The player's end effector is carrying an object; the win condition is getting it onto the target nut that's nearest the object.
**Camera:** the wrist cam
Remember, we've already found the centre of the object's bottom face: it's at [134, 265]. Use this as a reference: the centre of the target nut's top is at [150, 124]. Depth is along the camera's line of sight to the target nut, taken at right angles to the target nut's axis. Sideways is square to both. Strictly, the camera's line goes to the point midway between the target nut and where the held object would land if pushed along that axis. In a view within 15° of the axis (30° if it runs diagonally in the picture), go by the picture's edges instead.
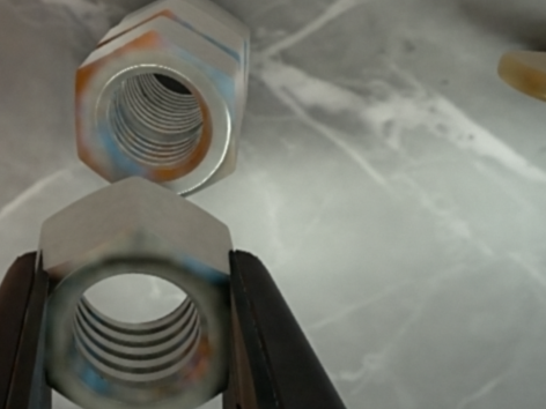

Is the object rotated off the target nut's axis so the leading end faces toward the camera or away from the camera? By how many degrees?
2° toward

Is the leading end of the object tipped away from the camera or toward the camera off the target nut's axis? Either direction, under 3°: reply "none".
none

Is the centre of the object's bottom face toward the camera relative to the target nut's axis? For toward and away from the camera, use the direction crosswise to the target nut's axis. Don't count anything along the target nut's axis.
No

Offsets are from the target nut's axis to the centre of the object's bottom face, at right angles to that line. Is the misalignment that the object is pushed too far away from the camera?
Yes

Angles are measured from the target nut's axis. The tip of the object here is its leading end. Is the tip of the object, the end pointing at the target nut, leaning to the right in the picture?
No

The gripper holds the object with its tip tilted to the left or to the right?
The tip is tilted to the left.
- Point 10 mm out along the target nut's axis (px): [137, 152]
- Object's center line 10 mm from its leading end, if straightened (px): [117, 312]
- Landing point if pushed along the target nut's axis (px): [154, 208]
